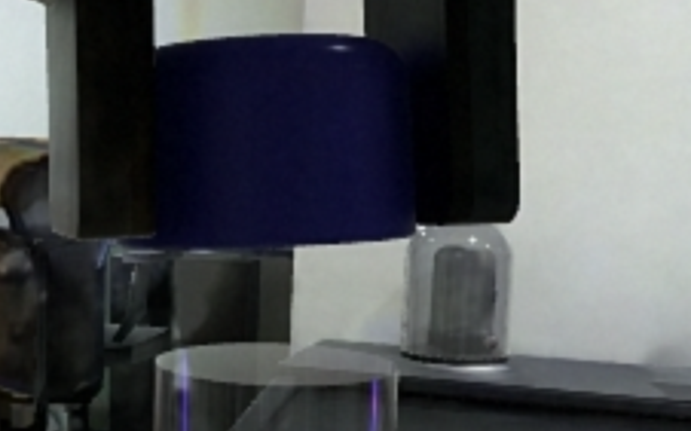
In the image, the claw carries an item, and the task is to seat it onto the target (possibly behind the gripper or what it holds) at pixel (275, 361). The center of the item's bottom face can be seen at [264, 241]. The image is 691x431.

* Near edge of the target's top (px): [275, 385]
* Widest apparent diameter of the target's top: 245 px
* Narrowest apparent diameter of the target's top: 42 px
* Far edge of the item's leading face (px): [265, 236]
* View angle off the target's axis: 80°
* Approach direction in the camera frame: [-0.02, 0.99, 0.13]
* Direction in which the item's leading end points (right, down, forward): [0.04, 1.00, 0.08]
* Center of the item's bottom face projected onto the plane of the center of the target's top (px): [260, 359]
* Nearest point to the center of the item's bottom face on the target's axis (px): [279, 242]
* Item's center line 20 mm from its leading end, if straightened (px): [270, 47]

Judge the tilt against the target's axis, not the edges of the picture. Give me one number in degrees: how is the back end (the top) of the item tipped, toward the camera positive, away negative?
-2°

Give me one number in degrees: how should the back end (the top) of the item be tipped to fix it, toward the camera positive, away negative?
+2°

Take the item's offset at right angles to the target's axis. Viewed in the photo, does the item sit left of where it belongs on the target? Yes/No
Yes

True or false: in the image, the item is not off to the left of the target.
False
